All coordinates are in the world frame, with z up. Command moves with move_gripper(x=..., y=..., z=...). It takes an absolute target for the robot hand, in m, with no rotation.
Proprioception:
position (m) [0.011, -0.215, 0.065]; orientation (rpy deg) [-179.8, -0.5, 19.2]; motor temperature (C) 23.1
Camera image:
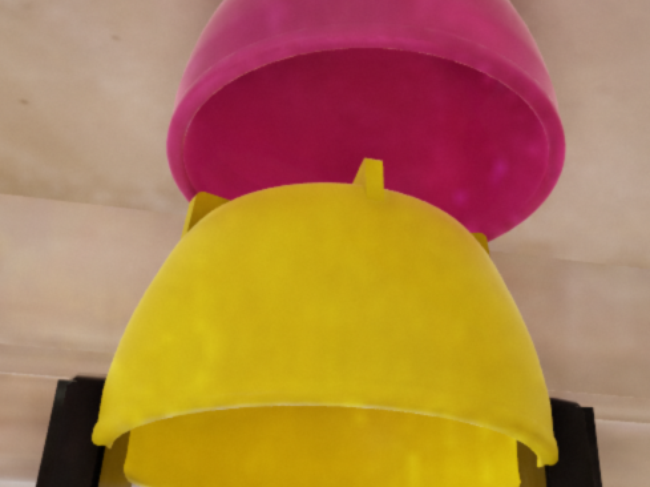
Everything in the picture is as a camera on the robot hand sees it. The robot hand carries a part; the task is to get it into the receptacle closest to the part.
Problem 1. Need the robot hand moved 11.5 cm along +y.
move_gripper(x=0.011, y=-0.100, z=0.065)

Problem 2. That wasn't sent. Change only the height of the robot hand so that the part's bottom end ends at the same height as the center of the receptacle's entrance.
move_gripper(x=0.011, y=-0.215, z=0.056)
